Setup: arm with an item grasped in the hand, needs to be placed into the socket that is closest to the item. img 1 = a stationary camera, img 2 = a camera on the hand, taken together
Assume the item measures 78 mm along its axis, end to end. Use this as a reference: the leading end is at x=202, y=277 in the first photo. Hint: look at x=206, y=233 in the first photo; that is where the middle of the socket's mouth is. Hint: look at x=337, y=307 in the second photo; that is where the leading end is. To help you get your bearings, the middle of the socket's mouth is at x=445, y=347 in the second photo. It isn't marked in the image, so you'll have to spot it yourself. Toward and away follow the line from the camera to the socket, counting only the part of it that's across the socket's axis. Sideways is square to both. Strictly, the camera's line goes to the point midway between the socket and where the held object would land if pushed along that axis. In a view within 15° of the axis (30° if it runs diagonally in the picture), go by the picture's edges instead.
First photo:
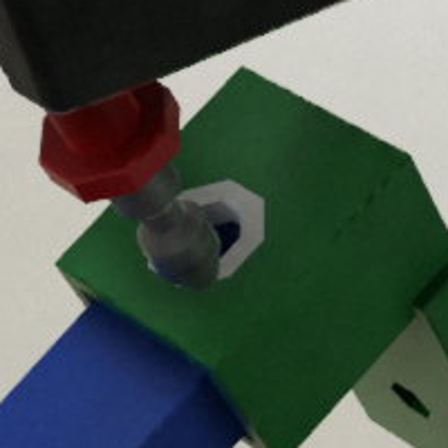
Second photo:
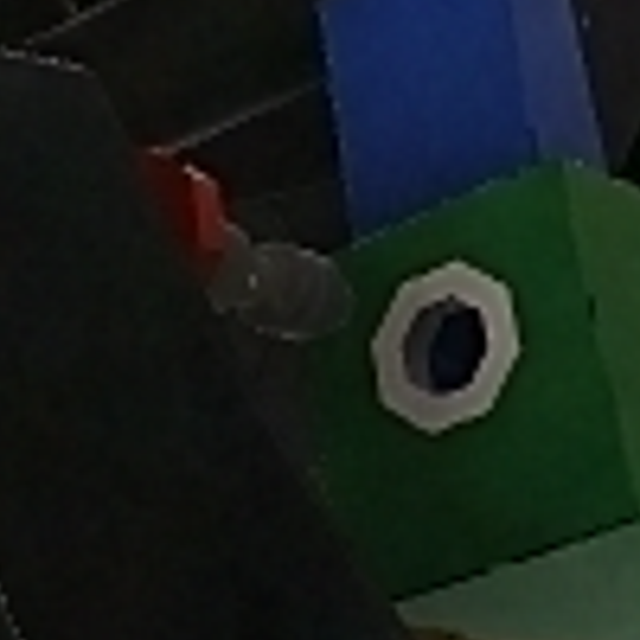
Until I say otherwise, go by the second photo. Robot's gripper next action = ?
Move the item 7.3 mm closer to the camera. Then slide it straight in.
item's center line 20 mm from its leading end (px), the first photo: x=109, y=134
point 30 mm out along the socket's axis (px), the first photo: x=65, y=11
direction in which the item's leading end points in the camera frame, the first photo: [0.36, 0.56, 0.75]
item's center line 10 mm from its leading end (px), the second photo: x=243, y=277
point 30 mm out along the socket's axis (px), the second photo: x=148, y=252
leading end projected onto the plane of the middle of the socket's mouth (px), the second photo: x=363, y=315
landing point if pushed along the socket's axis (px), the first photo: x=215, y=296
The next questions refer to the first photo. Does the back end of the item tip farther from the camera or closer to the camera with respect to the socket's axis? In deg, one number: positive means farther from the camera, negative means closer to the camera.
-1
